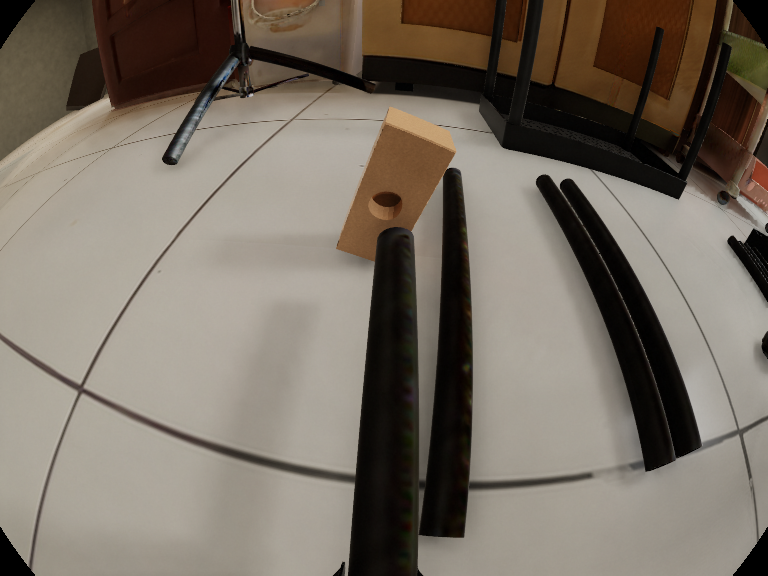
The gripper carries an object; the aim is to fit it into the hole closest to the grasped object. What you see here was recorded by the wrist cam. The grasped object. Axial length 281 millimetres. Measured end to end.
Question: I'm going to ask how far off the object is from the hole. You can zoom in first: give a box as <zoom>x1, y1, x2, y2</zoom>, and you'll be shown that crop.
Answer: <zoom>290, 140, 510, 360</zoom>
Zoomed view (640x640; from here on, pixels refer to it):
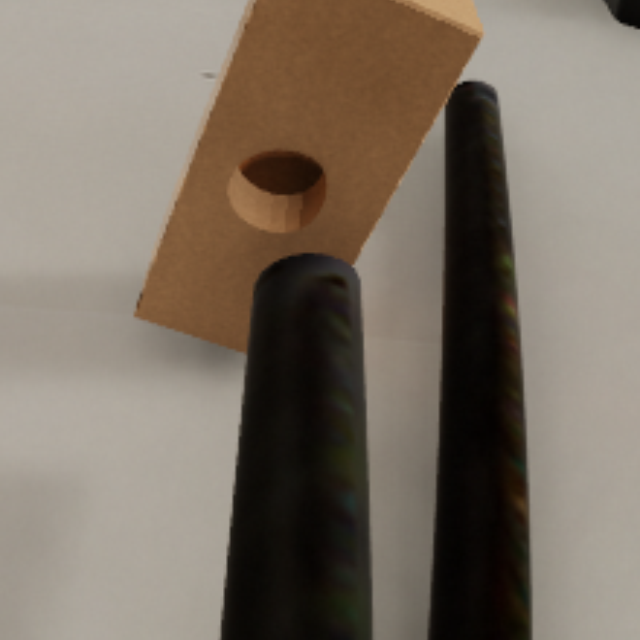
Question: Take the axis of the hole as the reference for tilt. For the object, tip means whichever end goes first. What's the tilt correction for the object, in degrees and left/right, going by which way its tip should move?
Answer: 1.5° right
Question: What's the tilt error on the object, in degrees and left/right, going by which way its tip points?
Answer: 1.5° left
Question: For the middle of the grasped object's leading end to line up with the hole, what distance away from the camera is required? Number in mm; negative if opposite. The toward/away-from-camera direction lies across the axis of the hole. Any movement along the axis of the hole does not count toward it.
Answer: -2
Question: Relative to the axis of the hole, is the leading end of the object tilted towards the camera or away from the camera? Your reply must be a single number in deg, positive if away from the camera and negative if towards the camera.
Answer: 1.4
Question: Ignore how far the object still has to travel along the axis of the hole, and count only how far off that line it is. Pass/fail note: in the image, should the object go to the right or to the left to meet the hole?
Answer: To the left
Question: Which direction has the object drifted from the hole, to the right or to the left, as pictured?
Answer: It has drifted to the right.
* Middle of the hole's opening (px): (278,190)
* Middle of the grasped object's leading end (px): (308,293)
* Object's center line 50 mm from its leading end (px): (301,531)
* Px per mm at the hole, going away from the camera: 4.4
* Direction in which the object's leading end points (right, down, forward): [0.05, -0.71, 0.70]
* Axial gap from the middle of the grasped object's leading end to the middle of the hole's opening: 28 mm
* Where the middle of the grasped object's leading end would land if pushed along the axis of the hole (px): (314,204)
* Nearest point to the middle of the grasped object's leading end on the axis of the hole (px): (266,278)
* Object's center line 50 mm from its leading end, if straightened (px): (289,536)
